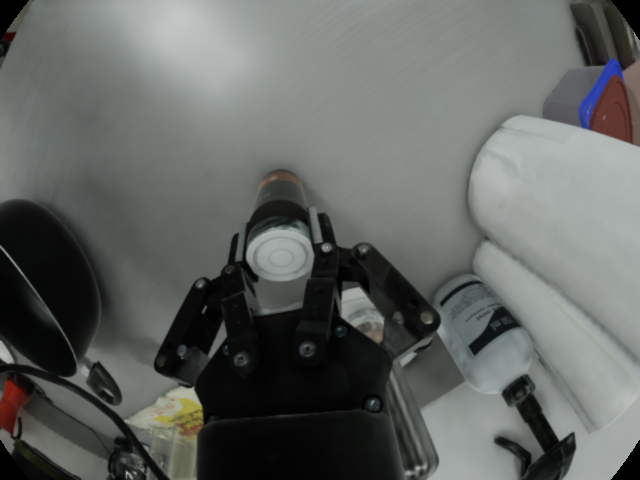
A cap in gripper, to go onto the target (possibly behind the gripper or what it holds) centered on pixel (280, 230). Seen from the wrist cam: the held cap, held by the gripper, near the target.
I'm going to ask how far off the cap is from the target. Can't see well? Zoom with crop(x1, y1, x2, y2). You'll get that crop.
crop(220, 170, 340, 290)
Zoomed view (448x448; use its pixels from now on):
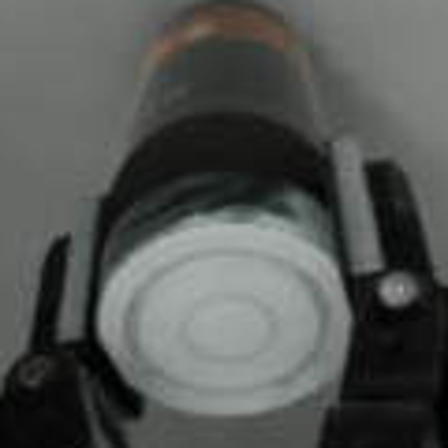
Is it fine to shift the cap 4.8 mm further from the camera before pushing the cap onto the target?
Not yet. That move goes the wrong way. Swing the cap's rear end 13.0° nearer to the camera, pivoting on its leading end. Shift the cap 4.8 mm nearer to the camera. Then push it straight on.
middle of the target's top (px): (225, 225)
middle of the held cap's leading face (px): (226, 274)
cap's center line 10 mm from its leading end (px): (228, 317)
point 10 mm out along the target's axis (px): (225, 253)
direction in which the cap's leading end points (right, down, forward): [-0.15, -0.66, 0.74]
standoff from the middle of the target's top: 8.1 mm
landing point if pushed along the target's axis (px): (226, 251)
